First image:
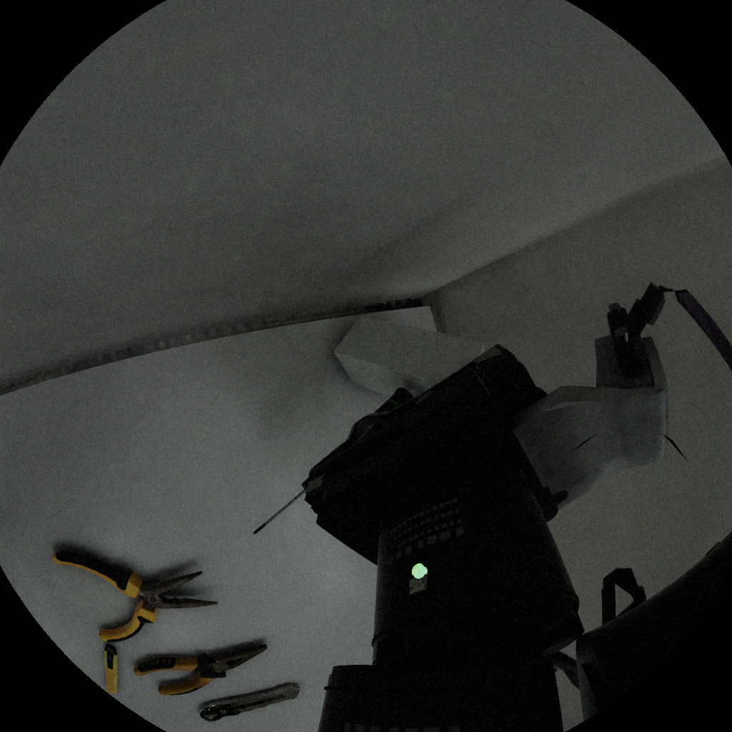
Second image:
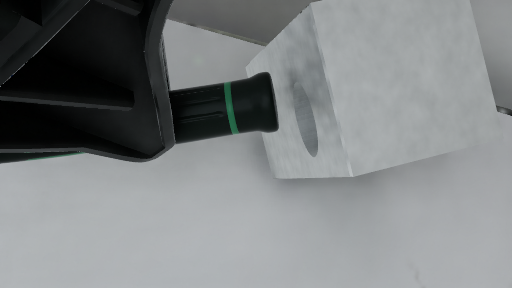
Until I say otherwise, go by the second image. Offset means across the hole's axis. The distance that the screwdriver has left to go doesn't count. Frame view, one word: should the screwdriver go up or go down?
down
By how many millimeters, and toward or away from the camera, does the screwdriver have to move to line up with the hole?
8 mm toward the camera.
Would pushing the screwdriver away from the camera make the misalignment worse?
Yes
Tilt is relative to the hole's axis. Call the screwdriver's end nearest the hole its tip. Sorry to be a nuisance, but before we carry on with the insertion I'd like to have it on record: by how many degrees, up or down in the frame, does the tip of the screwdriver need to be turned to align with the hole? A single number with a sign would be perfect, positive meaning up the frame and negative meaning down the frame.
+4°
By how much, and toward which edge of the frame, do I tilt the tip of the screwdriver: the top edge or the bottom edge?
4° toward the top edge
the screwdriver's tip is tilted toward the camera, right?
yes
